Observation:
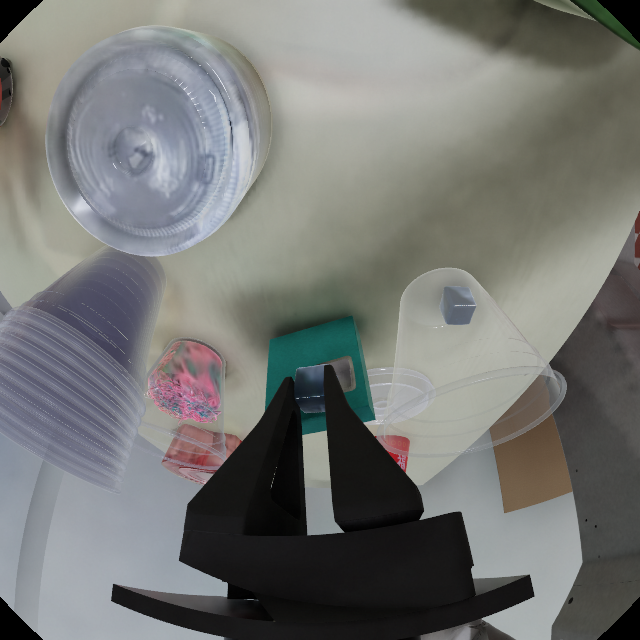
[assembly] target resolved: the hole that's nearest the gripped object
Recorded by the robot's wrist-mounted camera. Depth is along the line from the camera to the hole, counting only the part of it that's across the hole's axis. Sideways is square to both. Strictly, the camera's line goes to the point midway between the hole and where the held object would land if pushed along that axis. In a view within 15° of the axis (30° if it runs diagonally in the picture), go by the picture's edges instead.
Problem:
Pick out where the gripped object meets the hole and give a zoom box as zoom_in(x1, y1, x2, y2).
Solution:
zoom_in(270, 310, 440, 480)
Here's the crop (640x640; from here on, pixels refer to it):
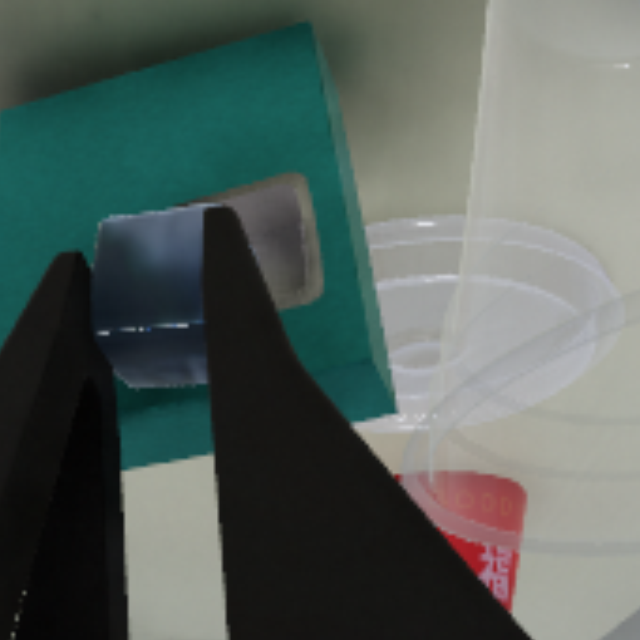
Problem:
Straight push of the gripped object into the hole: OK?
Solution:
No. Swing the gripped object's back end 4° away from the viewer, pivoting on its leading end. Turn it 8° anticlockwise, as seen from its back end. Shift the gripped object 10.8 mm to the right and 17.1 mm away from the viewer. Then slide it straight in.
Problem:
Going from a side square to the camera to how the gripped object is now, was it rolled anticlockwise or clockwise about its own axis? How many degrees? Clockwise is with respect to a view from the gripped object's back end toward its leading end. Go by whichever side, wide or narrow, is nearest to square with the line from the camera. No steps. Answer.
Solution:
clockwise, 35°
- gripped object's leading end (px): (198, 327)
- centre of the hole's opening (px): (238, 250)
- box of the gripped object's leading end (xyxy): [128, 262, 265, 393]
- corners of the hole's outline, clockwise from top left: (170, 213), (296, 180), (313, 290), (176, 323)
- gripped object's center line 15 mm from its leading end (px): (160, 277)
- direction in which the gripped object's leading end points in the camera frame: [0.31, 0.62, 0.72]
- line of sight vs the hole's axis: 37°
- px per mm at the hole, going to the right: 6.5
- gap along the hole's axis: 13.5 mm
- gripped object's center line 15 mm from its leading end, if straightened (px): (157, 272)
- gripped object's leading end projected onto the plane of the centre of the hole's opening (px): (229, 369)
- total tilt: 4°
